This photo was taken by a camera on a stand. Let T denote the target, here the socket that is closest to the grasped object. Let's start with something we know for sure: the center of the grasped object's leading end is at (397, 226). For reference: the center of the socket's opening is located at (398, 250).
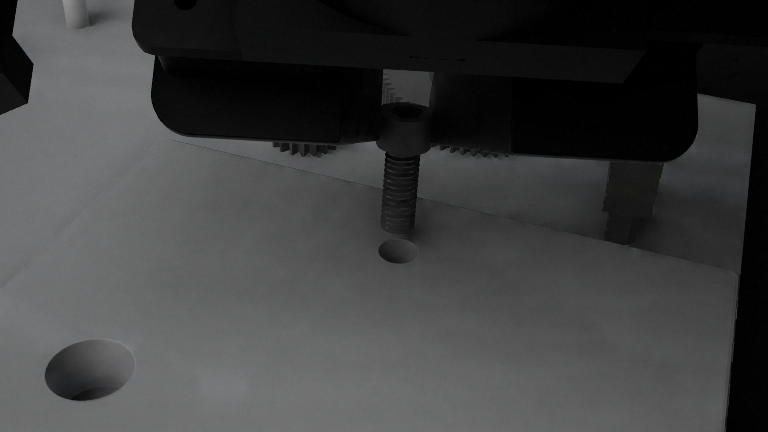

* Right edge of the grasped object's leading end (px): (414, 227)
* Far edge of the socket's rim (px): (399, 238)
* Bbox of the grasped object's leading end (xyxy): [380, 218, 414, 234]
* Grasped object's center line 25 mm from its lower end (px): (405, 125)
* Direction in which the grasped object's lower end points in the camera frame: [-0.06, 0.89, 0.46]
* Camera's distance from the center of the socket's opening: 22.6 cm
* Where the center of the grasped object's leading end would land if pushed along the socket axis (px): (396, 241)
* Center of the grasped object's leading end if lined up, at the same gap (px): (399, 235)
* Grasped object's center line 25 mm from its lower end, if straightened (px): (402, 132)
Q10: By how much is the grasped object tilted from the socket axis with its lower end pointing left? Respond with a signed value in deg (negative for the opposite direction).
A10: 1
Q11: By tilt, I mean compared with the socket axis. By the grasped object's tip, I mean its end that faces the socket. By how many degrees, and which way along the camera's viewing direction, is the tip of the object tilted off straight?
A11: 9° toward the camera
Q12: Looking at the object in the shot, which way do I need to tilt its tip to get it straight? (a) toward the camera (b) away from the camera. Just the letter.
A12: b
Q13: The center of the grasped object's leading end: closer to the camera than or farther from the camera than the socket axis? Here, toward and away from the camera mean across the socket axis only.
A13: Farther
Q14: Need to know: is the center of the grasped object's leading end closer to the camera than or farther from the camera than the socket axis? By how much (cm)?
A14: Farther, 0.34 cm
